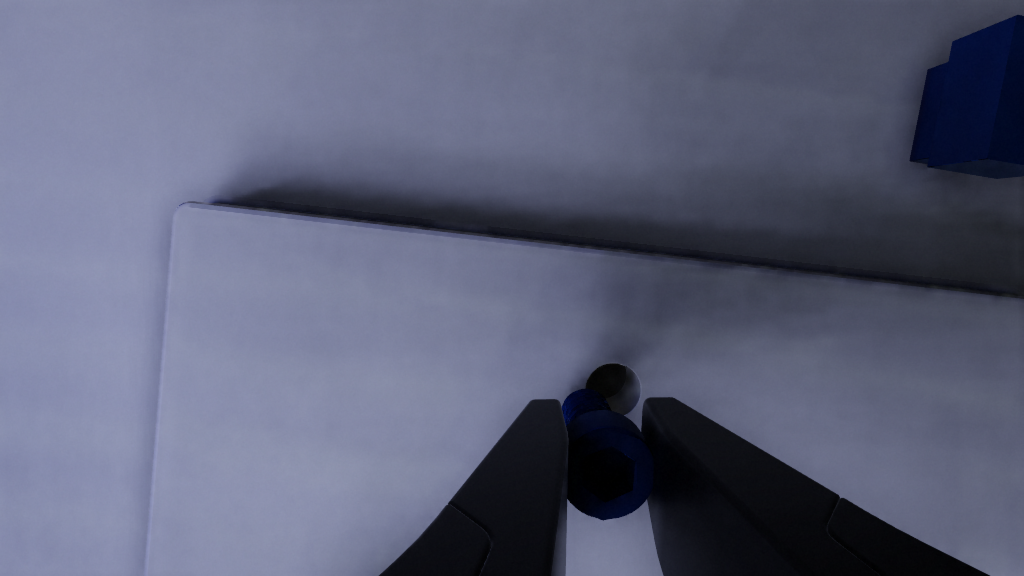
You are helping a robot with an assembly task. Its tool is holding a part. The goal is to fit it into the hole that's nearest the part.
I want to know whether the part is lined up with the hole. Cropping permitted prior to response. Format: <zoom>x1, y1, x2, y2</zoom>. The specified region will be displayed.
<zoom>500, 300, 710, 510</zoom>
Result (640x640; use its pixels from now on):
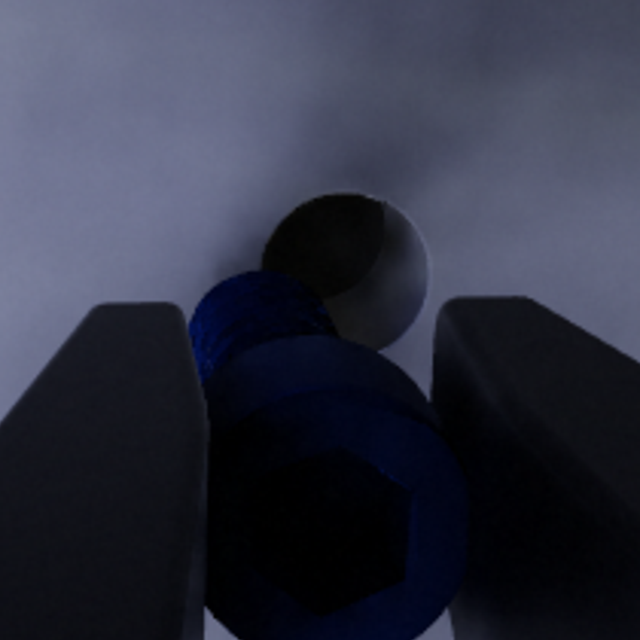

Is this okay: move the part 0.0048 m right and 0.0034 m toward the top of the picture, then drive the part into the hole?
Not yet. Swing the part's tail end 2.6° toward the top of the picture, pivoting on its leading end. Then make that move, and guide it straight in.
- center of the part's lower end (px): [258, 339]
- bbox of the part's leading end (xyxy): [183, 266, 333, 412]
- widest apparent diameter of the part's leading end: 150 px
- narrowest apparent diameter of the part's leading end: 143 px
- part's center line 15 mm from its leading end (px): [291, 428]
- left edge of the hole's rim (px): [262, 276]
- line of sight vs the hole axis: 14.7°
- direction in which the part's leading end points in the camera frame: [-0.01, -0.12, 0.99]

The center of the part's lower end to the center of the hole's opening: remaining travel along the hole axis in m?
Hard to tell when looking along the axis: about 0.0000 to 0.0110 m. A look from the side would settle it.
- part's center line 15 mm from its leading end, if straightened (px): [292, 414]
